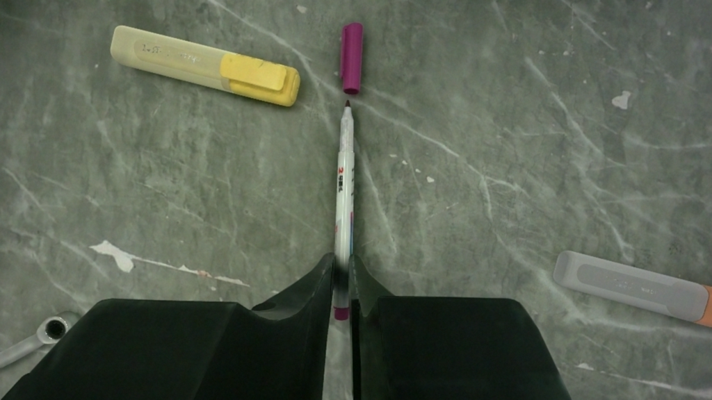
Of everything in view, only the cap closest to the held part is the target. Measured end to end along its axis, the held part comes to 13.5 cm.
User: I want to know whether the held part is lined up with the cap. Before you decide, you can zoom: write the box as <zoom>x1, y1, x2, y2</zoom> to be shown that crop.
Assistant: <zoom>310, 50, 410, 150</zoom>
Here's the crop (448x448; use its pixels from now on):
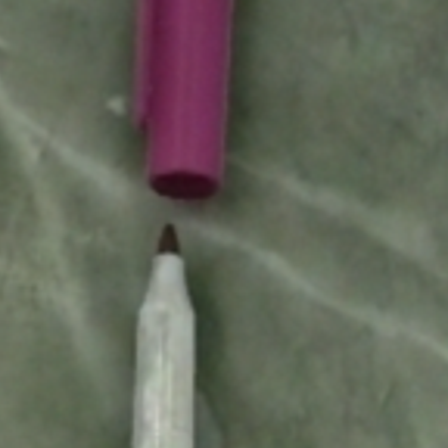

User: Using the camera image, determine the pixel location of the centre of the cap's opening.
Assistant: (184, 186)

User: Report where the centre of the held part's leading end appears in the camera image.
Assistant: (169, 223)

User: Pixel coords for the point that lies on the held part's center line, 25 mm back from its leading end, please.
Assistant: (164, 392)

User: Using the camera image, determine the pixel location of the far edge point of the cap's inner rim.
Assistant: (183, 199)

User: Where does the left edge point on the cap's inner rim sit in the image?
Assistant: (152, 184)

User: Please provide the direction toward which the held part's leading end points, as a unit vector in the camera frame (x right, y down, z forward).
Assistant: [0.02, -1.00, 0.09]

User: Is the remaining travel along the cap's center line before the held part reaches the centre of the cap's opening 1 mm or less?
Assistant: no

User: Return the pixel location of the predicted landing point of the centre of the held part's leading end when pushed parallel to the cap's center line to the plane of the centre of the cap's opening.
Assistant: (171, 179)

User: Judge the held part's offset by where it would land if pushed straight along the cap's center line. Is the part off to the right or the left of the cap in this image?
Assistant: The left

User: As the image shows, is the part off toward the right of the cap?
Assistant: No

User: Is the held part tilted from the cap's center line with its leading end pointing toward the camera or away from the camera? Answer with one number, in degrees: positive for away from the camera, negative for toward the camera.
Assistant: 7

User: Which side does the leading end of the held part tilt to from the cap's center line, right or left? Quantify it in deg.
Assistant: left, 1°

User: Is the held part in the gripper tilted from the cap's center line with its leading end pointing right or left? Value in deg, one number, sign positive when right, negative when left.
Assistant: -1

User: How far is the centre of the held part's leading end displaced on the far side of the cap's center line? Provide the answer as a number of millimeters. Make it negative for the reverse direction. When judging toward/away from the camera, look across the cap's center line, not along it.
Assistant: -2

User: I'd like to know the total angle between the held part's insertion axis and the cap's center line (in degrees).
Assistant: 7°
